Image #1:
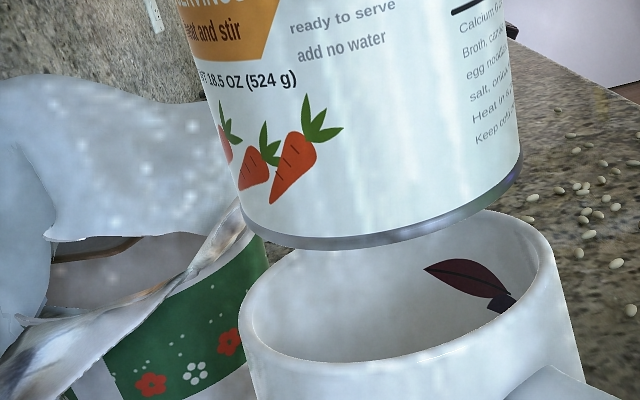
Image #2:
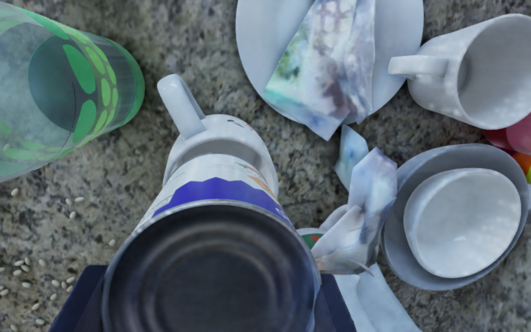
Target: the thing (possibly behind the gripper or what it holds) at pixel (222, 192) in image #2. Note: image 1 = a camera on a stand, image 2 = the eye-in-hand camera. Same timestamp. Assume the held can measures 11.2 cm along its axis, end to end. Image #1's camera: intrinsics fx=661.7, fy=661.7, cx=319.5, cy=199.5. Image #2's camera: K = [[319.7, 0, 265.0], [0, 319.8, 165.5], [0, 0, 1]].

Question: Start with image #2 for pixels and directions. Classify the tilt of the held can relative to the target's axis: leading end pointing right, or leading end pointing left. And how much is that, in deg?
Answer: right, 1°
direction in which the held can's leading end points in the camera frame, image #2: [-0.14, -0.18, 0.97]
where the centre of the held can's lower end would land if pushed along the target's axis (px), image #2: [216, 192]

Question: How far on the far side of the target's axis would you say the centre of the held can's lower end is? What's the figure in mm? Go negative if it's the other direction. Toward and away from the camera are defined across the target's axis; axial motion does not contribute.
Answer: -0.3
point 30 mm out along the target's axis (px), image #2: [223, 207]
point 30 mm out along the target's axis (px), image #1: [362, 174]

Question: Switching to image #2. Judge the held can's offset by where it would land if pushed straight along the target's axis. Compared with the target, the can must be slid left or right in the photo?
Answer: Right

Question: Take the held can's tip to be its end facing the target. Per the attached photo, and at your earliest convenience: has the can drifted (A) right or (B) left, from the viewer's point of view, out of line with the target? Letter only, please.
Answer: B
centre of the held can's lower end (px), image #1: [377, 175]
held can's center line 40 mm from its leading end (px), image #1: [345, 28]
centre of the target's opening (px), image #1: [387, 272]

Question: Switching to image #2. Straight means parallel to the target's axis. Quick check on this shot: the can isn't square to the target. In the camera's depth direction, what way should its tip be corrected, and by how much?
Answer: Toward the camera, 6°
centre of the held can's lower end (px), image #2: [217, 206]
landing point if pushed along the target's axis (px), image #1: [401, 268]
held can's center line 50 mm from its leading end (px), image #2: [217, 235]

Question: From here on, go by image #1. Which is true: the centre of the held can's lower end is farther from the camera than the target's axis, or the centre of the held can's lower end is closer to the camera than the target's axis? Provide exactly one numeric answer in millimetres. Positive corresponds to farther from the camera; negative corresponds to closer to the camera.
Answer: +0.4
